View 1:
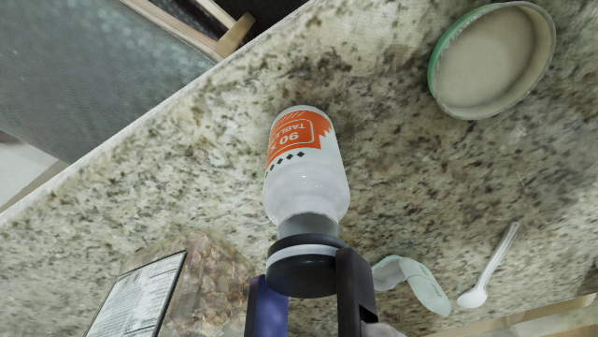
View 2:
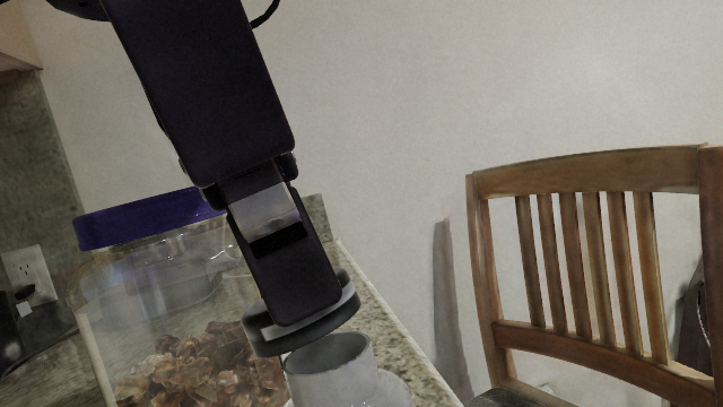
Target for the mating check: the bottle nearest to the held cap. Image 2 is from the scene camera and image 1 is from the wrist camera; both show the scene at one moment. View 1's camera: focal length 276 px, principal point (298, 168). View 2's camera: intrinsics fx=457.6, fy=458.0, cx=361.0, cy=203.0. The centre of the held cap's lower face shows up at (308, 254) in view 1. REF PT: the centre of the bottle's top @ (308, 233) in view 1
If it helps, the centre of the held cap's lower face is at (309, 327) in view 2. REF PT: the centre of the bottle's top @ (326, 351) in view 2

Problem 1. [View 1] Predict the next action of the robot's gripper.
Tilt the held cap's rear end 10 degrees to the near side, pivoting on its leading end. Move the held cap 4 mm to the near side. Then guide it straight on.
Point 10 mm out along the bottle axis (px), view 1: (309, 249)
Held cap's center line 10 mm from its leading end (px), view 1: (309, 274)
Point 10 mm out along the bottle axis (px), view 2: (318, 325)
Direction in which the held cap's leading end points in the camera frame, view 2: [0.40, 0.91, 0.04]
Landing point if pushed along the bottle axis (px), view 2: (316, 352)
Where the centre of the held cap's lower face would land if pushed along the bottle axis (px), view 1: (307, 238)

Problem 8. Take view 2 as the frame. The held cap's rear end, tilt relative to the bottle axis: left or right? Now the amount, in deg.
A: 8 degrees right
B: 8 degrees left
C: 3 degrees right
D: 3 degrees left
B
